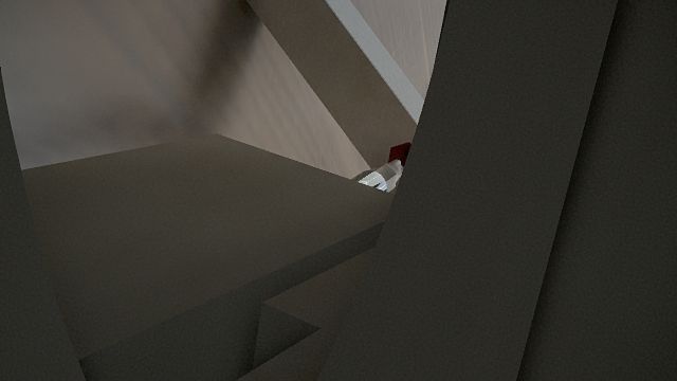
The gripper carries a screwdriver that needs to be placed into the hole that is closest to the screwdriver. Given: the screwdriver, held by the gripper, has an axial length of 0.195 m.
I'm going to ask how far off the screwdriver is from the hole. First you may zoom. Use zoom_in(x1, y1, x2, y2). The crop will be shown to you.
zoom_in(350, 110, 460, 220)
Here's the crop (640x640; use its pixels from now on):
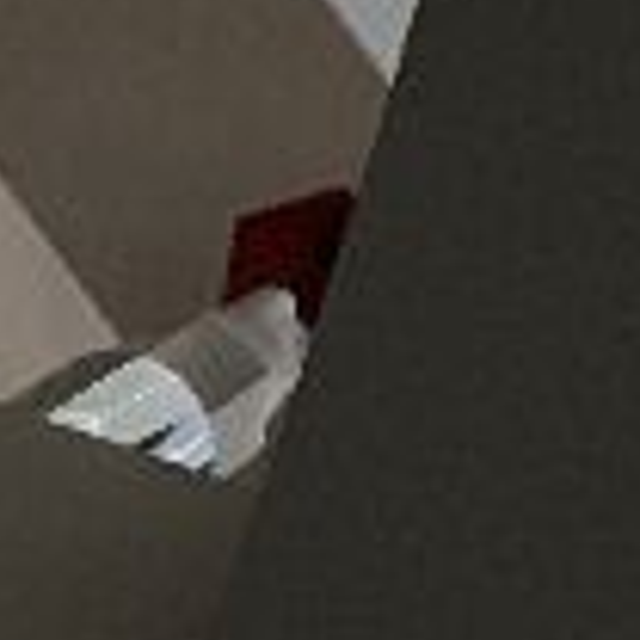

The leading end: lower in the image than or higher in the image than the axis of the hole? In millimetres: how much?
Higher, 1.1 mm

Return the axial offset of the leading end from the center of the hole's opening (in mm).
11.3 mm

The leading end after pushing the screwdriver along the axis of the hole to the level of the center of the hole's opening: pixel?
(349, 277)

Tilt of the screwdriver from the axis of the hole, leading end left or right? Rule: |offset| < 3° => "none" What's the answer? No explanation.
none

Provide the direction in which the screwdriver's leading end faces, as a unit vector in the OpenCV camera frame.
[0.36, -0.24, 0.90]

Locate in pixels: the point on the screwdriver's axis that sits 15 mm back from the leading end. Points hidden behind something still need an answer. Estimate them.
(189, 398)

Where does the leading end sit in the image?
(286, 327)

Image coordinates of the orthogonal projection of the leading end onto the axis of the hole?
(257, 346)
